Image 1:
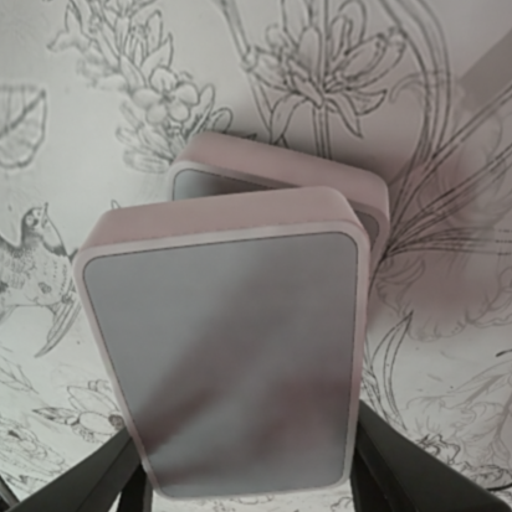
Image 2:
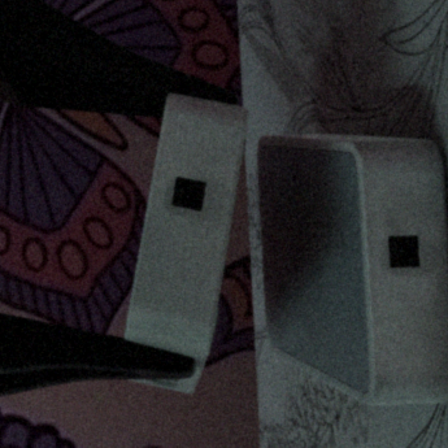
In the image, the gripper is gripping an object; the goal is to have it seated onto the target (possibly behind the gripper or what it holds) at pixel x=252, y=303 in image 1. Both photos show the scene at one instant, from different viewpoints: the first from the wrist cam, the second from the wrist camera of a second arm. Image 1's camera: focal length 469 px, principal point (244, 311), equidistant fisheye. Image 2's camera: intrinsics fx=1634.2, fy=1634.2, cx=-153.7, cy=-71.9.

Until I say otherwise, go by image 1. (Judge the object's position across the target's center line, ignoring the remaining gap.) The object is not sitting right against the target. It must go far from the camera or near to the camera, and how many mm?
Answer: Far from the camera, by 4.2 mm.

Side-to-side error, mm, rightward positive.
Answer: -0.9 mm

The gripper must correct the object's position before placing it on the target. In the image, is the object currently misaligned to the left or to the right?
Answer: To the left

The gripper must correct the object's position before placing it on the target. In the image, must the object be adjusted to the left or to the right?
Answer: To the right

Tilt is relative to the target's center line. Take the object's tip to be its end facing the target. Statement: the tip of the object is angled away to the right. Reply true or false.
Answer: false

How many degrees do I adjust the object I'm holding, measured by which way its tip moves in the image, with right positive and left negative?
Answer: 12°

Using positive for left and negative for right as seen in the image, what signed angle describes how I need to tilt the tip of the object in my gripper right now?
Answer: -12°

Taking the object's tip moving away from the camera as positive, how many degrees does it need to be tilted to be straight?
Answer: -14°

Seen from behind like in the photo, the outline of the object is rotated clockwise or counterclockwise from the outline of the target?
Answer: counterclockwise

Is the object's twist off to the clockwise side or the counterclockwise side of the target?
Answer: counterclockwise

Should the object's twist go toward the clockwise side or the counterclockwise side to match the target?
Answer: clockwise
